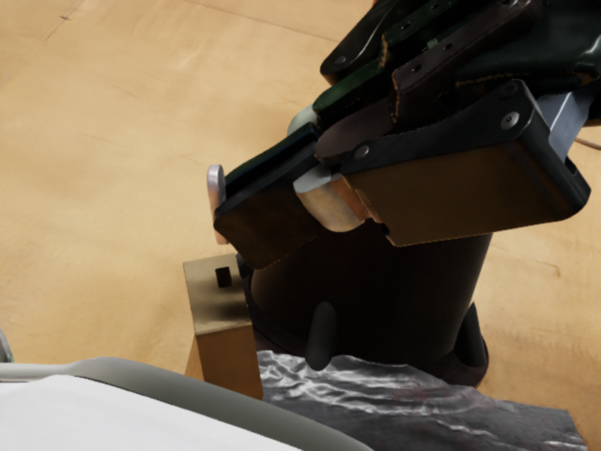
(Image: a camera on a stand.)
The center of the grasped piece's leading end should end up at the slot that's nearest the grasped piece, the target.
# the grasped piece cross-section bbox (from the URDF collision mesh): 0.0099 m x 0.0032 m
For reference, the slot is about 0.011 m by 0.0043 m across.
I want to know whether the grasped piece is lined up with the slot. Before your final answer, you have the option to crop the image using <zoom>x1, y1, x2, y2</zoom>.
<zoom>110, 160, 320, 370</zoom>
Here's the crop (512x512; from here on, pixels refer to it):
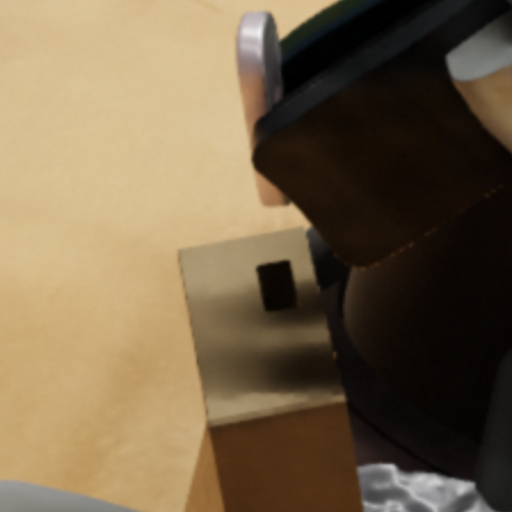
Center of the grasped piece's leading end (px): (281, 198)
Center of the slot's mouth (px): (277, 285)
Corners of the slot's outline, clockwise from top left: (255, 265), (289, 259), (300, 306), (265, 313)
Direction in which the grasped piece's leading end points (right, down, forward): [0.11, 0.85, 0.51]
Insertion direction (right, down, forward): [0.12, 0.85, 0.51]
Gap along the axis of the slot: 16.4 mm
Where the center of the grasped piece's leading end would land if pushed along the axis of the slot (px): (300, 313)
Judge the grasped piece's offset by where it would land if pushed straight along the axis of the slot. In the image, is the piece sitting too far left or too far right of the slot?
Right
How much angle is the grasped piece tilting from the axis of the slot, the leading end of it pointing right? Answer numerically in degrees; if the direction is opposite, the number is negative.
0
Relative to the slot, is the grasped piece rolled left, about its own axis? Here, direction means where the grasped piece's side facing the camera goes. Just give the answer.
Yes
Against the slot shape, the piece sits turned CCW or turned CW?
CW
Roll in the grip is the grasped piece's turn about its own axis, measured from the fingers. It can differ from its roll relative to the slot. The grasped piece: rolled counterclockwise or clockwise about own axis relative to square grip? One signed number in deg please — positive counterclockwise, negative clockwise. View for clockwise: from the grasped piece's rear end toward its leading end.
-10
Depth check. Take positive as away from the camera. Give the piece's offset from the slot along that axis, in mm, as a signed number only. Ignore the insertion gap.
-7.0
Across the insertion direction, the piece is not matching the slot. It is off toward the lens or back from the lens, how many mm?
Toward the lens, 7.0 mm.
